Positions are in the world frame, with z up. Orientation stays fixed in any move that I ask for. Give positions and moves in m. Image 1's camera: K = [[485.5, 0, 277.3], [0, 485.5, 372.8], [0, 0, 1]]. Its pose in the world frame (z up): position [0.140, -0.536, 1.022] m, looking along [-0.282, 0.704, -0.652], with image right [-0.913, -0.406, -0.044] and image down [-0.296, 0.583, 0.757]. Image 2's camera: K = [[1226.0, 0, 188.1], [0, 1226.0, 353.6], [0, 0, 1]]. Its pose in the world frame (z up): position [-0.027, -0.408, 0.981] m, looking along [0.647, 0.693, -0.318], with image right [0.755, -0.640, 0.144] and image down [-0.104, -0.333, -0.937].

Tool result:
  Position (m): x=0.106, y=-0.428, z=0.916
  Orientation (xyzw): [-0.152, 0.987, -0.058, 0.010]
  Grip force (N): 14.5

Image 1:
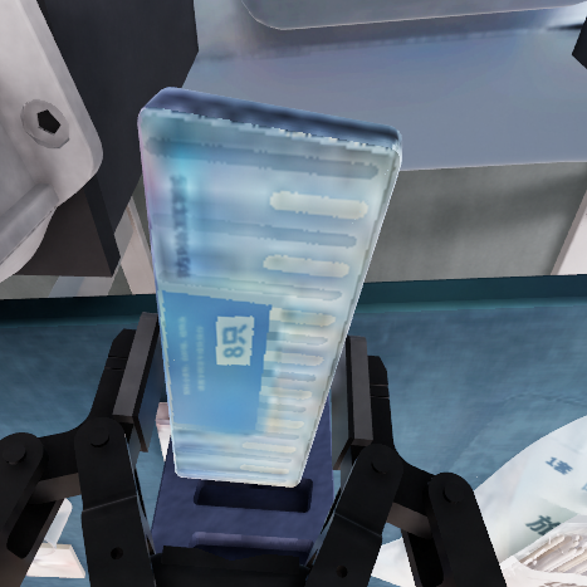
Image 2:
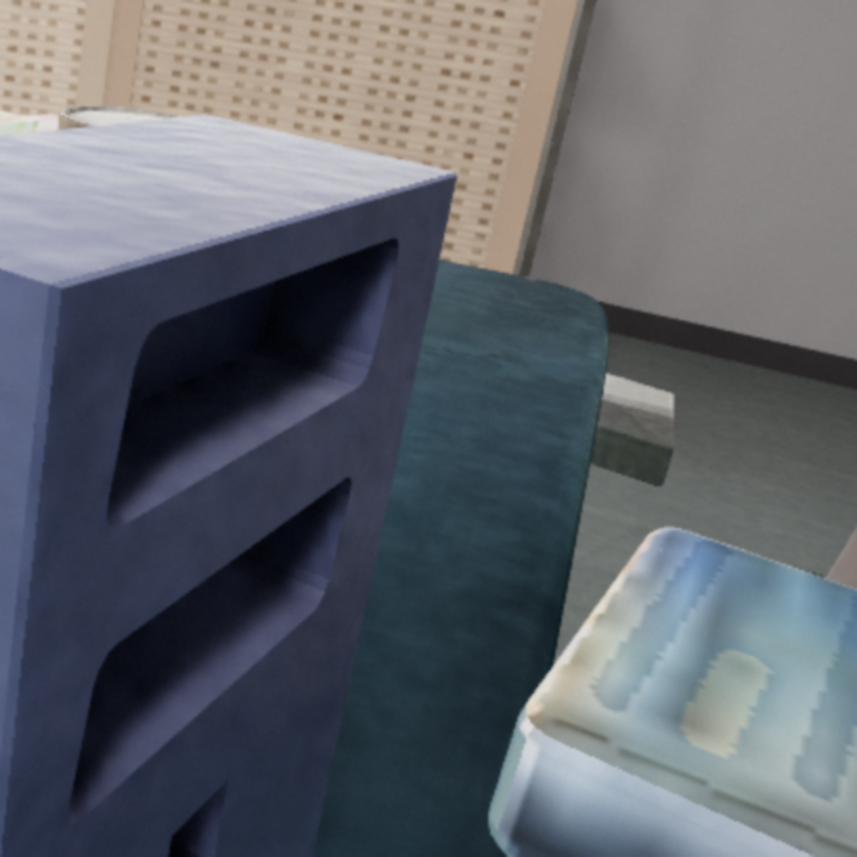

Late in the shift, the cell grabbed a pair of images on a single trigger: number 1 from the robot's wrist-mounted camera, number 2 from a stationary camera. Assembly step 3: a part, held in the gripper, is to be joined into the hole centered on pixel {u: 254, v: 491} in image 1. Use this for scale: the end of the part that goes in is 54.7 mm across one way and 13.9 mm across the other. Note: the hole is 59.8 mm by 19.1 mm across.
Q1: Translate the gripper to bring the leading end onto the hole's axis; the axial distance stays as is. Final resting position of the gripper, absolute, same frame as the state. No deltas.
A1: x=0.099, y=-0.430, z=0.907
